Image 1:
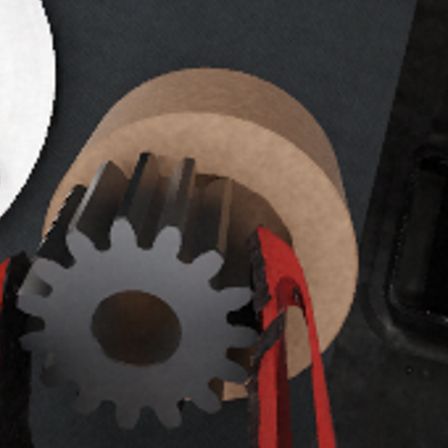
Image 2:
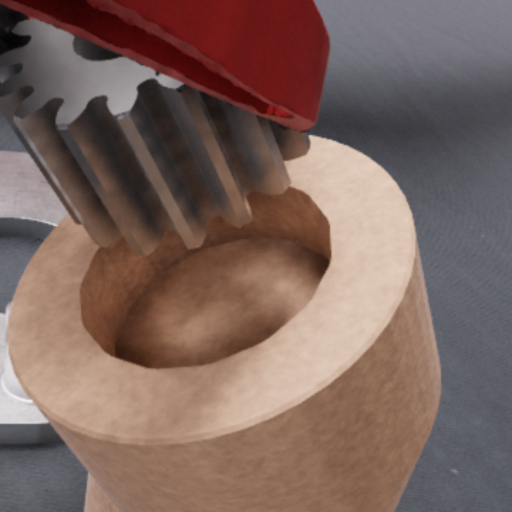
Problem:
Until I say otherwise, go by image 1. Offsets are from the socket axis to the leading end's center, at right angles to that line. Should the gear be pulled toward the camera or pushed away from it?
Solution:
pushed
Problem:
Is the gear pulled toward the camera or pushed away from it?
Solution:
pulled
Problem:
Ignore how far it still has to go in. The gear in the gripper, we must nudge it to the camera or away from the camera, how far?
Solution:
Away from the camera, 9.0 mm.
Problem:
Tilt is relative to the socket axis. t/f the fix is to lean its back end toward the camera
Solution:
true
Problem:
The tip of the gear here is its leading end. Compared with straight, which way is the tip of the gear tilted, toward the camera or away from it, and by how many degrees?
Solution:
Toward the camera, 3.3°
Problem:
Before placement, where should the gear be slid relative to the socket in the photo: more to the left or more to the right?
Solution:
It should be slid more to the right.
